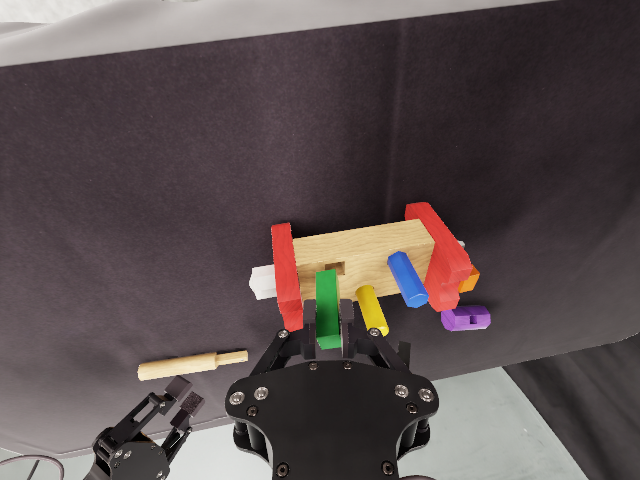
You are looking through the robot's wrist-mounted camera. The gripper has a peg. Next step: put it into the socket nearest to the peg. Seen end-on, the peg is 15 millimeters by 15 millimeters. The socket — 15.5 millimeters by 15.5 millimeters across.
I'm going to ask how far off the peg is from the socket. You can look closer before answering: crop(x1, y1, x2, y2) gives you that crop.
crop(270, 210, 390, 330)
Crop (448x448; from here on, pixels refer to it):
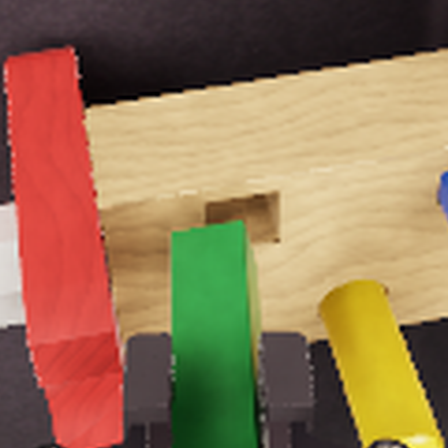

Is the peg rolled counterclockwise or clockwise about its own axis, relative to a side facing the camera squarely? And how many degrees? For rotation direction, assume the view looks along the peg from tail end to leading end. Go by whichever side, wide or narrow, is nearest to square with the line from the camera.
counterclockwise, 10.8°

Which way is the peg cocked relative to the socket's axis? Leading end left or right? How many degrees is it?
right, 8.8°

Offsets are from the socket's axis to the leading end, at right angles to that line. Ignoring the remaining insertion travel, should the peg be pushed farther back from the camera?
Yes.

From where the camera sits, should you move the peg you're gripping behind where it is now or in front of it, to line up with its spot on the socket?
Behind

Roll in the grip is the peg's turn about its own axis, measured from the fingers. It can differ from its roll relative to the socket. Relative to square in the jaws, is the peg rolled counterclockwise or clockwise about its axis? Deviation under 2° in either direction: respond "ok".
counterclockwise
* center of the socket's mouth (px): (242, 223)
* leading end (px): (214, 247)
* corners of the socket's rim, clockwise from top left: (204, 204), (279, 191), (279, 241), (207, 254)
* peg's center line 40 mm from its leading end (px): (221, 422)
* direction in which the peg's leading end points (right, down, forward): [-0.01, -0.67, 0.74]
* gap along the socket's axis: 6.4 mm
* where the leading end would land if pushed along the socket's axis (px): (208, 223)
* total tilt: 8.9°
